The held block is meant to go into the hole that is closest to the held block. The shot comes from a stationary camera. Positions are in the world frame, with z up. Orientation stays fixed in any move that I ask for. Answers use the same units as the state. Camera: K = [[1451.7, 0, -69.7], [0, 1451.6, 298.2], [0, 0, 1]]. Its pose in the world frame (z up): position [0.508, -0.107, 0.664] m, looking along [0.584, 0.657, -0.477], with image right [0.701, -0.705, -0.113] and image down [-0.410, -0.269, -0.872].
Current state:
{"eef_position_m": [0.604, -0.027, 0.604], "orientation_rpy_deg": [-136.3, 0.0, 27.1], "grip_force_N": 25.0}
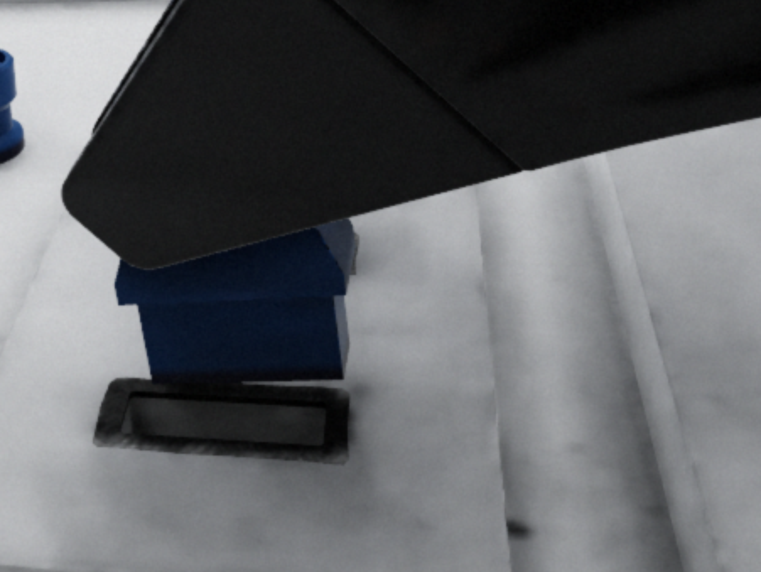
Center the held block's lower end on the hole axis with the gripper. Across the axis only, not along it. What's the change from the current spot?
[-0.004, 0.000, 0.000]
